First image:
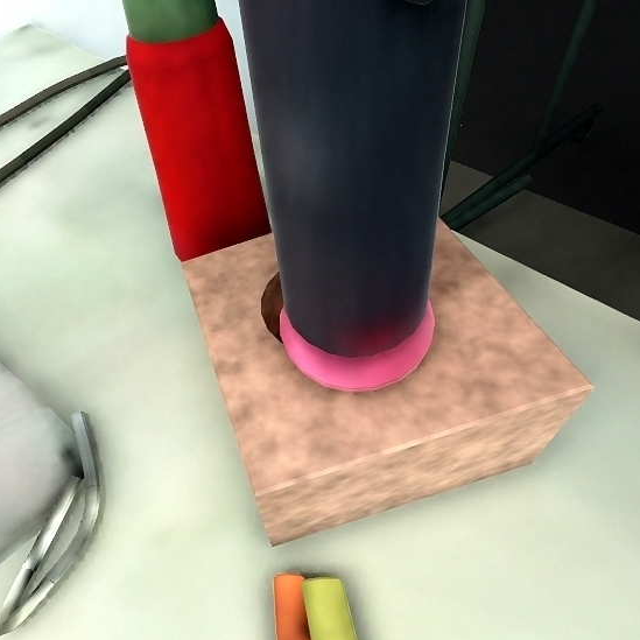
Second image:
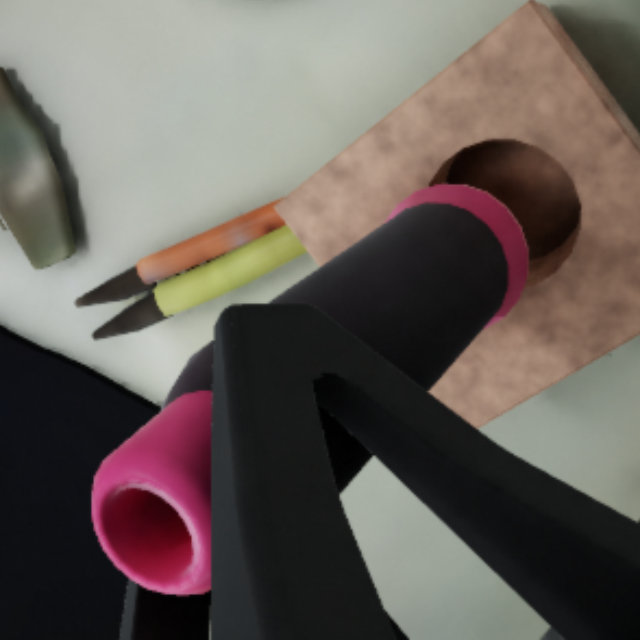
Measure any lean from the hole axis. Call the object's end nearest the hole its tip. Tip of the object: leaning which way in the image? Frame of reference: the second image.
Right
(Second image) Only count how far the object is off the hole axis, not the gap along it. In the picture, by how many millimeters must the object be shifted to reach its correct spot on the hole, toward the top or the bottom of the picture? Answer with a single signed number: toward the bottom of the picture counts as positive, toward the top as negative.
-10.3 mm
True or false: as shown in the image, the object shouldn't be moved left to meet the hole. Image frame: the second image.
True
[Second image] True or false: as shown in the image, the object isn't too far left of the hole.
False
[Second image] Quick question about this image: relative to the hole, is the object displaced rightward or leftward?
It's displaced leftward.
